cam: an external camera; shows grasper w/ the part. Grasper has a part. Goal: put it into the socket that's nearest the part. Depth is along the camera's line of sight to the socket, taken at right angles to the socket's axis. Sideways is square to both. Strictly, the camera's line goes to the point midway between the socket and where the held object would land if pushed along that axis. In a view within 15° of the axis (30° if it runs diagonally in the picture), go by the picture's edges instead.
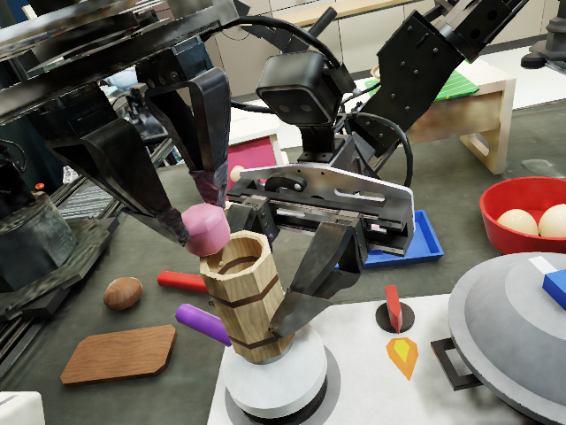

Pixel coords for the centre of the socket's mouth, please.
(234, 253)

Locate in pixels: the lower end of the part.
(211, 244)

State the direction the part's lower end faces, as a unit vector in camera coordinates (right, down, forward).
[0.21, 0.78, 0.59]

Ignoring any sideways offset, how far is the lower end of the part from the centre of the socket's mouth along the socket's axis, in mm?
2 mm

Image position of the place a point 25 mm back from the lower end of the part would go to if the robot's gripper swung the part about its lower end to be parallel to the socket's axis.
(197, 211)

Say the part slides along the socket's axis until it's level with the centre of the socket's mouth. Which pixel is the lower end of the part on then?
(212, 247)

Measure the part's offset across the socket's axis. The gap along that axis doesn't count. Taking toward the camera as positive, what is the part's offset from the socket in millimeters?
-15 mm

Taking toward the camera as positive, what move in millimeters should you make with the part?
15 mm

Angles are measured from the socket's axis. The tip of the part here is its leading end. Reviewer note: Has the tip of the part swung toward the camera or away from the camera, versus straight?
The tip has swung 4° away from the camera.

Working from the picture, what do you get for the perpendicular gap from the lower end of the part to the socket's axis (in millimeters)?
18 mm
